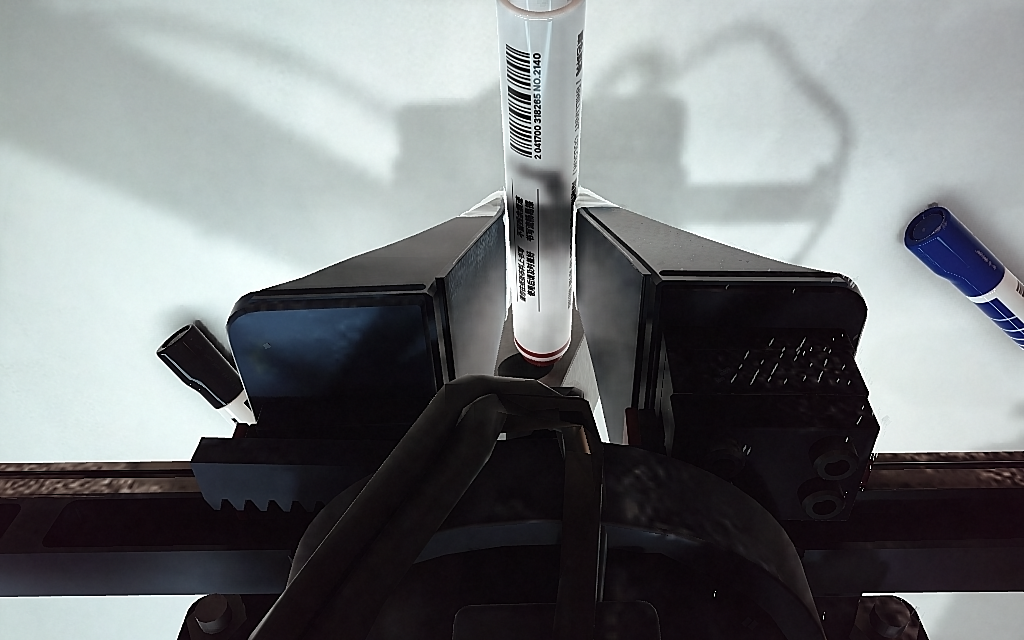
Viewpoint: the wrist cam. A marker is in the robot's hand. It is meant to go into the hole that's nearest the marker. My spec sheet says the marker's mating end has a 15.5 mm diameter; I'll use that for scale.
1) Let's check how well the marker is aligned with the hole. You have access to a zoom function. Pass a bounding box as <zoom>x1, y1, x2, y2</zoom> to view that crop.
<zoom>400, 150, 670, 420</zoom>
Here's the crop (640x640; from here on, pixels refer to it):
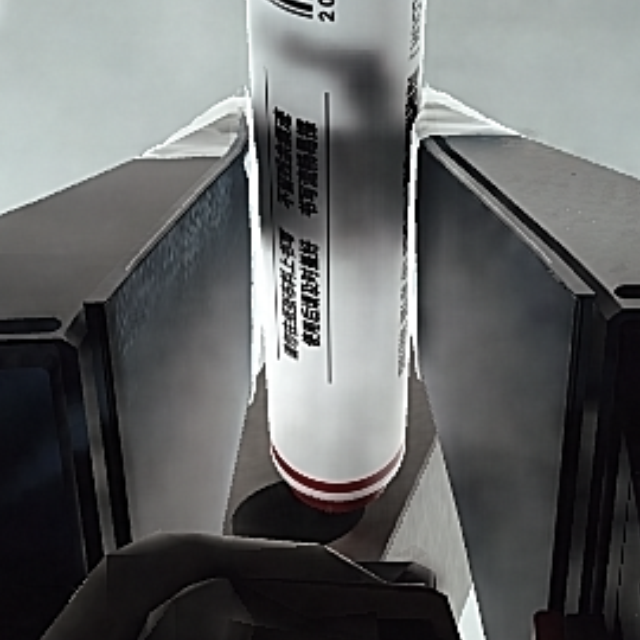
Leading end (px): (337, 471)
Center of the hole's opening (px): (297, 513)
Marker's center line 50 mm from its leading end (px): (335, 205)
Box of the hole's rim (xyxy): [230, 476, 365, 553]
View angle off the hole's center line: 57.5°
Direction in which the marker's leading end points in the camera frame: [0.03, 0.54, 0.84]
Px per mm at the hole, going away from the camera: 4.5
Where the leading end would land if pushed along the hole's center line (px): (342, 500)
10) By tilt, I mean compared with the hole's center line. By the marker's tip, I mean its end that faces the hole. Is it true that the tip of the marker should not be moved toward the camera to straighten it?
No
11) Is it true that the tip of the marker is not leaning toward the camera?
Yes
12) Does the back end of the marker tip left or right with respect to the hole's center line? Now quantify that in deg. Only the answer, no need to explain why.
Right, 4.9°
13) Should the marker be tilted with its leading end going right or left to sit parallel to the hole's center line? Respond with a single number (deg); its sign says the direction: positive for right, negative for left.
+4.9
